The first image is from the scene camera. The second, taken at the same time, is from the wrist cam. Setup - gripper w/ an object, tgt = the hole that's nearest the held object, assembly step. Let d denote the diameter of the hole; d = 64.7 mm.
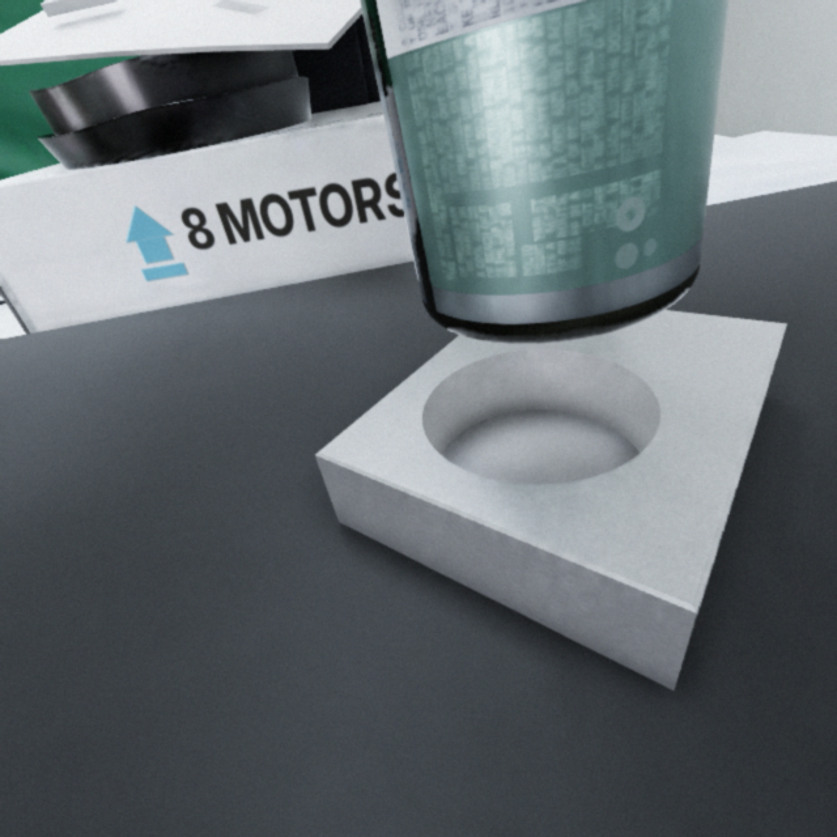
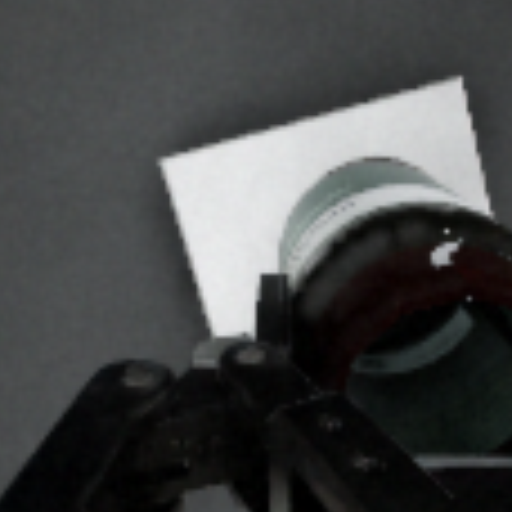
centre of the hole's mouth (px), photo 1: (534, 404)
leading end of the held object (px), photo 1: (551, 291)
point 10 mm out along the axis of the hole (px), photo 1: (533, 374)
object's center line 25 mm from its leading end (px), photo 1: (545, 184)
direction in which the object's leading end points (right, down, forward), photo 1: [0.20, 0.81, 0.54]
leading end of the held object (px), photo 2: (372, 253)
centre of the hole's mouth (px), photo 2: (375, 240)
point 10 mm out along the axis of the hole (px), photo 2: (378, 245)
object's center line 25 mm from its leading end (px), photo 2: (383, 274)
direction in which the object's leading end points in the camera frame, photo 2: [-0.01, -0.23, 0.97]
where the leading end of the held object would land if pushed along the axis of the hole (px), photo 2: (361, 236)
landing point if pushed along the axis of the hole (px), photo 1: (551, 398)
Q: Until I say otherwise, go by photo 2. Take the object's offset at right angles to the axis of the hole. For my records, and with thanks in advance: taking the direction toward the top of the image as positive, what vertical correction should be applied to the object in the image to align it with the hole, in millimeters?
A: -2 mm
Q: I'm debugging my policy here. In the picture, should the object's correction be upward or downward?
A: Downward
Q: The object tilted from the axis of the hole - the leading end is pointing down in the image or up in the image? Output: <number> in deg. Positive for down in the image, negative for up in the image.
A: -3
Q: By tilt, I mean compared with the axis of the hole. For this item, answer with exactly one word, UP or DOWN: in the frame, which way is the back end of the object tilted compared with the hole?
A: DOWN
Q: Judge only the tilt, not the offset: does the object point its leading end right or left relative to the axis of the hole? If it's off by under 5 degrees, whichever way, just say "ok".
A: ok
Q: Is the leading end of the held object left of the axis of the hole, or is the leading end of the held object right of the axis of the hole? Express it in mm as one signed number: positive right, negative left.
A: -5
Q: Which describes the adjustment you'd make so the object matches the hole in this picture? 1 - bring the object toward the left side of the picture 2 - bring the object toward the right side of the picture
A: 2
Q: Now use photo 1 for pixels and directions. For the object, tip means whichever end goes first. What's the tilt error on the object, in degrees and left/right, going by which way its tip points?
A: 3° right
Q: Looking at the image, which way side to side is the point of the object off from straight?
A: Right
